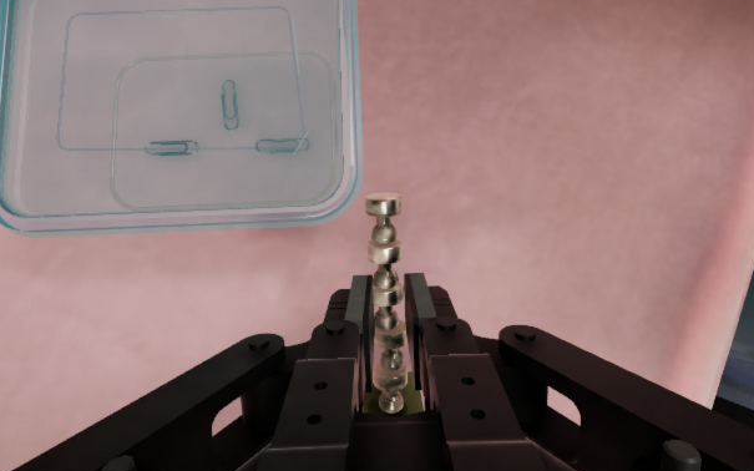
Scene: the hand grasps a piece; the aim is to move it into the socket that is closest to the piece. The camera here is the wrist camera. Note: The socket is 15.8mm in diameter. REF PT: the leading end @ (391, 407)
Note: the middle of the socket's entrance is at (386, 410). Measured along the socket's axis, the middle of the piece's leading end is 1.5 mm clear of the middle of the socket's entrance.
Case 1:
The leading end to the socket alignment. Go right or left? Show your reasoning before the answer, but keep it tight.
Leading end at (391, 407), socket at (386, 410)
Gap along the axis ≈ 1.5 mm
Pushed straight in, it lands at (391, 410)
Its miss has a component of 4.7 px right
Scale that way ≈ 2.64 px/mm
Offset = 4.7 / 2.64 = 1.8 mm
Answer: Left

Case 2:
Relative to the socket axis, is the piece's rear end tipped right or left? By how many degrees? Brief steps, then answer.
Leading end at (391, 407)
50 mm back along its center line: (386, 282)
If it were straight, that would be at (387, 297)
The difference has a component of 0.8 px left
At about 2.9 px/mm, that's 0.8 / 2.9 = 0.3 mm
Its rear end leans asin(0.3 / 50) = 0° that way
Answer: 0°

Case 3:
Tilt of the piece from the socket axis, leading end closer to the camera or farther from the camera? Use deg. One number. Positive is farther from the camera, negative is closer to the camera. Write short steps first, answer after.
If it were straight, the piece would be seen about 42° from end-on
It's seen about 53° from end-on
Its rear end leans 53 - 42 = 11° farther from the camera, so its leading end points closer to the camera
Answer: -11
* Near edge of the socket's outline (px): (387, 428)
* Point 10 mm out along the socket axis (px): (386, 390)
